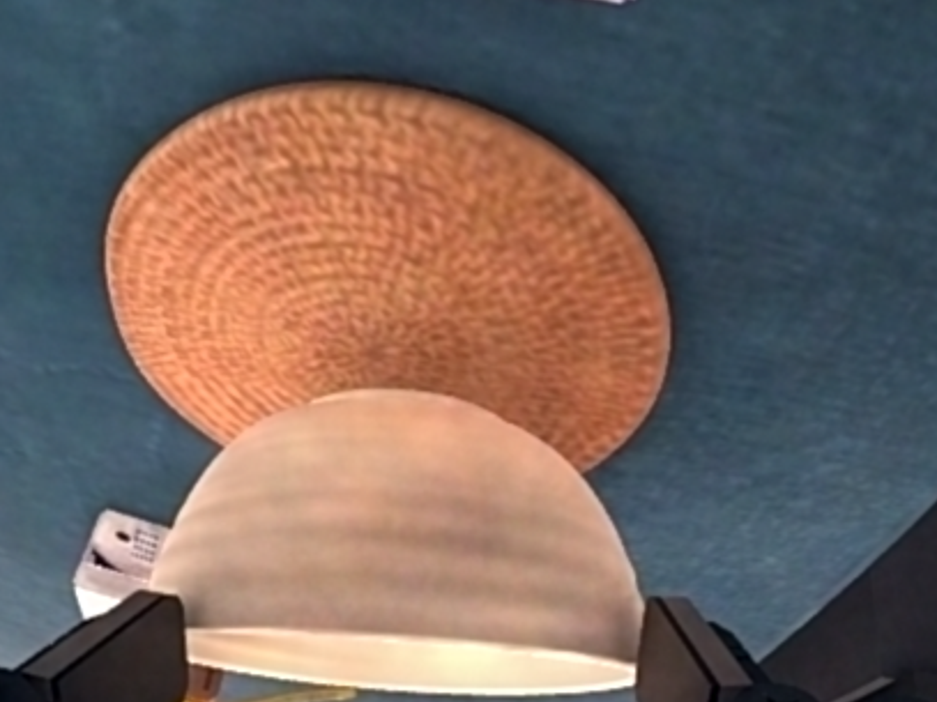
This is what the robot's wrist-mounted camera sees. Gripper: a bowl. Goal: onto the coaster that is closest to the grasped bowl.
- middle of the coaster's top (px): (371, 353)
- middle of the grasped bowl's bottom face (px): (403, 434)
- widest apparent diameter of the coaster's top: 573 px
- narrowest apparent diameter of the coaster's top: 393 px
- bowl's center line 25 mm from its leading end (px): (394, 532)
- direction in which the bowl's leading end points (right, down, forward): [0.07, -0.92, 0.39]

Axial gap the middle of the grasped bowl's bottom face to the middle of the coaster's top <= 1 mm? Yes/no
no
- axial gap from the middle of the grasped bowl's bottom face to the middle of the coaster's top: 26 mm
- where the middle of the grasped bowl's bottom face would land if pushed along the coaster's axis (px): (420, 356)
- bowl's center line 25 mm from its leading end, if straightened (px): (384, 521)

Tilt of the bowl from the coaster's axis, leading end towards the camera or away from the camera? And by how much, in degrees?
13° towards

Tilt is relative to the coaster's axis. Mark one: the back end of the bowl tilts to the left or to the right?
right

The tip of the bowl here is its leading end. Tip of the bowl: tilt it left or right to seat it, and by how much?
Right by 7°

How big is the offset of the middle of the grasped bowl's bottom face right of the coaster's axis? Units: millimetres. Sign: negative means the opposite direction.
13

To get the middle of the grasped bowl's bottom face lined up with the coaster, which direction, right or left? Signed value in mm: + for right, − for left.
-13

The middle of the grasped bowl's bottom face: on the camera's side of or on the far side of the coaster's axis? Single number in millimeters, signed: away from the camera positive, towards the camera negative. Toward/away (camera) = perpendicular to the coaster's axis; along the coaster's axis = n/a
-4
